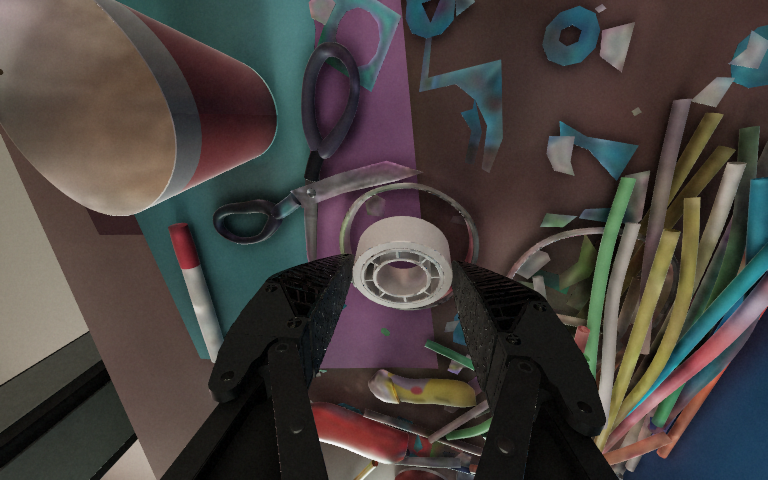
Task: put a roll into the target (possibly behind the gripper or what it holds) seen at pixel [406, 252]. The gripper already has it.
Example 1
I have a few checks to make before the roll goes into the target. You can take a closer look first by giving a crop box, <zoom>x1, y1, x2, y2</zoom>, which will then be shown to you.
<zoom>300, 120, 550, 370</zoom>
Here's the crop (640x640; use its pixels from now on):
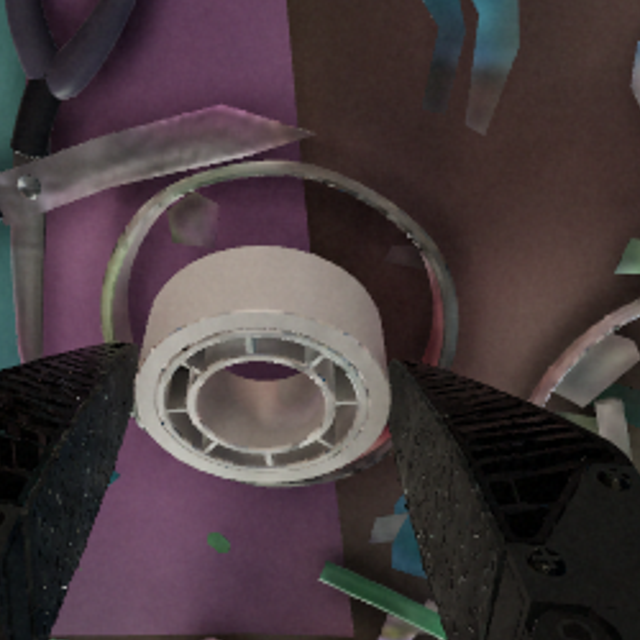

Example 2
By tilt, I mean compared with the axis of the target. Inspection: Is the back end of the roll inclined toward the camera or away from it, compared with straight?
The back end is inclined 17° away from the camera.

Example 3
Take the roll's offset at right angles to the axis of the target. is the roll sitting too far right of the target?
no

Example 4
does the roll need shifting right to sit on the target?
yes

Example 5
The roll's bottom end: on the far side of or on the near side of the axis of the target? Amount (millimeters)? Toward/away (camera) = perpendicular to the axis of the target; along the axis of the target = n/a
5.5 mm to the near side

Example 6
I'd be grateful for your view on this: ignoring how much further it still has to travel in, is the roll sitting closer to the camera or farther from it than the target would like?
closer

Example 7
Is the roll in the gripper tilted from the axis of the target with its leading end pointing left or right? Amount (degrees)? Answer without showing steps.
8° left

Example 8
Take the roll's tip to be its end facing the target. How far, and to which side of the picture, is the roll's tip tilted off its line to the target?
8° to the left
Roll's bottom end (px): (263, 338)
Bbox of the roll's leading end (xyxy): [148, 245, 381, 415]
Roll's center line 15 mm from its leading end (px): (261, 388)
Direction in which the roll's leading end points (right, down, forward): [0.08, -0.65, 0.75]
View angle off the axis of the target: 26°
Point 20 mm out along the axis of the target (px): (262, 378)
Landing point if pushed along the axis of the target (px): (268, 317)
